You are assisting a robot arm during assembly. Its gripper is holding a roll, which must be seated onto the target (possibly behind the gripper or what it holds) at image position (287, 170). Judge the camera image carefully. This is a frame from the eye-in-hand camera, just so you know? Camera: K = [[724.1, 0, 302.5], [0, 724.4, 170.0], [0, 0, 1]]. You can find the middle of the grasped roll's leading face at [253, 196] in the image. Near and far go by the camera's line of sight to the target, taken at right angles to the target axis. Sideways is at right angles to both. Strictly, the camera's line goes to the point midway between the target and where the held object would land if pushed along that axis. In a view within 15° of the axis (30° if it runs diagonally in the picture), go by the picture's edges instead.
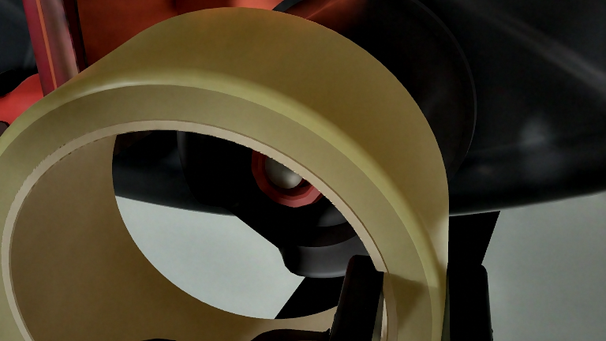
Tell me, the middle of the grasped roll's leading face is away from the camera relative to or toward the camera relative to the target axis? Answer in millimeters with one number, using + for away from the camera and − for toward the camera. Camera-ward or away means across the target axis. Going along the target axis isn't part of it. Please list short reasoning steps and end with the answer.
Leading end at [253, 196], target at [287, 170]
Gap along the axis ≈ 12.5 mm
Pushed straight on, it lands at [273, 177]
Its miss has a component of 14.8 px away from the camera
Scale that way ≈ 3.07 px/mm
Offset = 14.8 / 3.07 = 4.8 mm
So: +4.8
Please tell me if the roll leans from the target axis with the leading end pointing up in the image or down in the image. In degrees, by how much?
Up, 10°
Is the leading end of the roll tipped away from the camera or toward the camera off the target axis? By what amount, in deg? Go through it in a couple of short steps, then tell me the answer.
If it were straight, the roll would be seen about 37° from end-on
It's seen about 31° from end-on
Its rear end leans 37 - 31 = 6° toward the camera, so its leading end points away from the camera
So: Away, 6°
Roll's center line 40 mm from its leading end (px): [205, 285]
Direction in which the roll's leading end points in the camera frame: [0.19, -0.43, 0.88]
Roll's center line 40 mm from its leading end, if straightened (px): [168, 276]
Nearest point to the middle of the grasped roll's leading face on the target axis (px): [267, 189]
